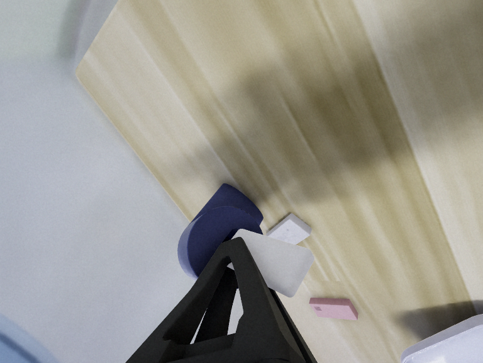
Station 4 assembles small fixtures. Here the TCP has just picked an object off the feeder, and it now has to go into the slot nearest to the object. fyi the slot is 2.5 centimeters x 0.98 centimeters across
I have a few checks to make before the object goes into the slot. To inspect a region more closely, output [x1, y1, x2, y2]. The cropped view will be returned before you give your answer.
[180, 170, 310, 300]
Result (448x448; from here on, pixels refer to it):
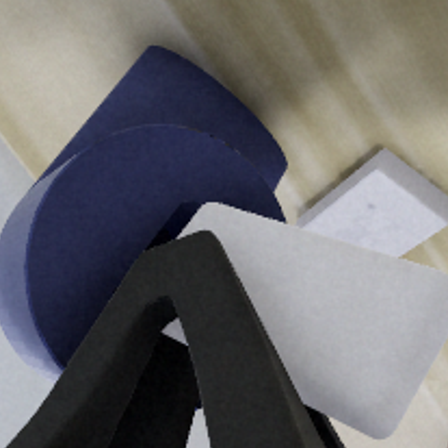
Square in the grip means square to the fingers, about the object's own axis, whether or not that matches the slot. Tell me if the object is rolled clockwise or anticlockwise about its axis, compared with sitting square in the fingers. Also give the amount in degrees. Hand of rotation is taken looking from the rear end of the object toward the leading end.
clockwise, 0.9 degrees
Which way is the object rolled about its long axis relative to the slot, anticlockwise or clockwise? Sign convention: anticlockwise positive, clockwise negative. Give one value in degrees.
-1.3
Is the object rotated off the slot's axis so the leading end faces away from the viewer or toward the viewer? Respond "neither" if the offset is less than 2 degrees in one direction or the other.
toward
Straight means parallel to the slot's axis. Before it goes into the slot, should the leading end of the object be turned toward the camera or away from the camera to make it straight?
away
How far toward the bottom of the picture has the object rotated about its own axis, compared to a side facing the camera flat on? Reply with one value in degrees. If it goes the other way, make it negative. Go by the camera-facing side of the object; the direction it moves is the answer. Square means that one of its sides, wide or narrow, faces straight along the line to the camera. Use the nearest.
-22.7
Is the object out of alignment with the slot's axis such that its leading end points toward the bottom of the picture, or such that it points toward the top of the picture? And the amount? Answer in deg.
up, 19.6 degrees
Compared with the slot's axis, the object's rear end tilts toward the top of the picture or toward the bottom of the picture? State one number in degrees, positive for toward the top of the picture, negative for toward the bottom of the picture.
-19.6
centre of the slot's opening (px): (167, 263)
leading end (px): (176, 260)
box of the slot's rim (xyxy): [104, 193, 226, 337]
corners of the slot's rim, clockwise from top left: (188, 193), (226, 227), (145, 337), (104, 301)
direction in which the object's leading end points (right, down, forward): [-0.66, -0.06, 0.75]
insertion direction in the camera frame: [-0.35, 0.27, 0.90]
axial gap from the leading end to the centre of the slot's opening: 6 mm
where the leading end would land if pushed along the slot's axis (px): (165, 261)
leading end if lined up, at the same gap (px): (178, 261)
